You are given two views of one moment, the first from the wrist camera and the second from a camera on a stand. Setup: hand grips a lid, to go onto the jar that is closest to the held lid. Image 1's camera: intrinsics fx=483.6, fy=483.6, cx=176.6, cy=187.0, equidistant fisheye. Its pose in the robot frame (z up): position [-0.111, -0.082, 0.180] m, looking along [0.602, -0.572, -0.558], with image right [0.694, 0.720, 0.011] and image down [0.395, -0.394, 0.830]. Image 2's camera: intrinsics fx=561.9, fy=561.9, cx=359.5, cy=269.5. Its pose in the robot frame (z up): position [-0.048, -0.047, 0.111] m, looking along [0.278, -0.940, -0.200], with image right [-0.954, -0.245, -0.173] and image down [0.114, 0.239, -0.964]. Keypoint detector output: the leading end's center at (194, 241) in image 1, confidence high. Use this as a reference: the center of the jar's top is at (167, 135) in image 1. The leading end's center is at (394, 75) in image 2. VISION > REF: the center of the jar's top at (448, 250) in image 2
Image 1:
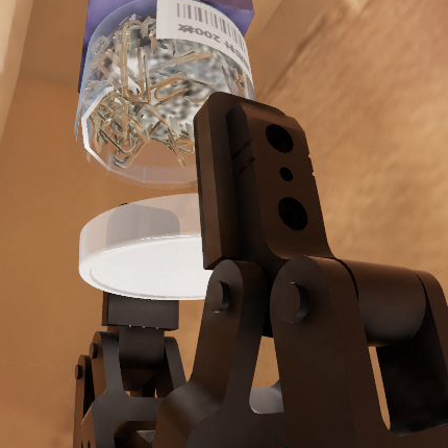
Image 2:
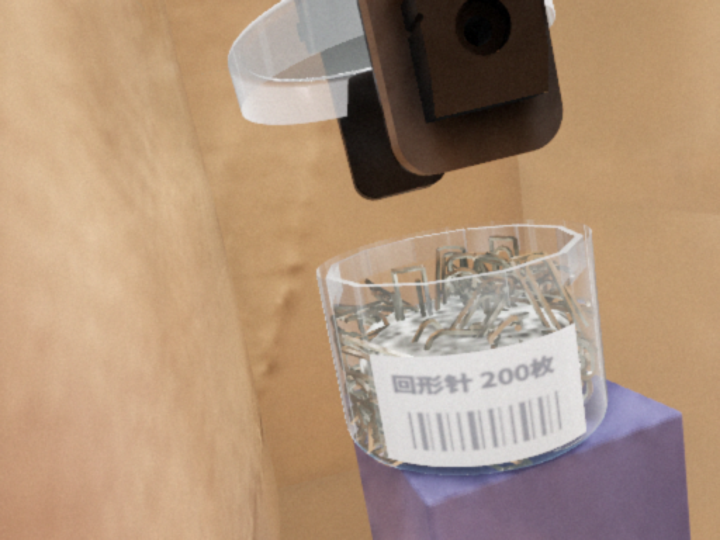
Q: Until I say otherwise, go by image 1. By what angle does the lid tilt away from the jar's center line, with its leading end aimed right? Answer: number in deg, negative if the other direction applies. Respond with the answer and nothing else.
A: -1

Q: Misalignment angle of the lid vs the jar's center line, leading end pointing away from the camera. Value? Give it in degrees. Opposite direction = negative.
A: -8

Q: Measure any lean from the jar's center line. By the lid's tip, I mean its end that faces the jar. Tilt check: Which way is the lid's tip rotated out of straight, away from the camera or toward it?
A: The tip is rotated 8° toward the camera.

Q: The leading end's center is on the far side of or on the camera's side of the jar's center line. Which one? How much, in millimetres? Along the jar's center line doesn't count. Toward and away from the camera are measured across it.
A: Camera's side, 0.4 mm

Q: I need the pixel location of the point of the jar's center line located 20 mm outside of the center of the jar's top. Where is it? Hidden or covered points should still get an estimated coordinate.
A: (167, 193)

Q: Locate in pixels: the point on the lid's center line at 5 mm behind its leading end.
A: (195, 260)

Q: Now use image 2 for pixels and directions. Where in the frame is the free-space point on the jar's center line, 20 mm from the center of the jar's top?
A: (433, 151)

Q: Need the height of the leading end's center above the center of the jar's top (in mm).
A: 34.8 mm

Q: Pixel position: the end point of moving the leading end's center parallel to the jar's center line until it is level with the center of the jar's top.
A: (423, 259)

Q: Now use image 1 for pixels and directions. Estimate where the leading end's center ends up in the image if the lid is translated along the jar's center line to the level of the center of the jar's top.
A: (190, 134)
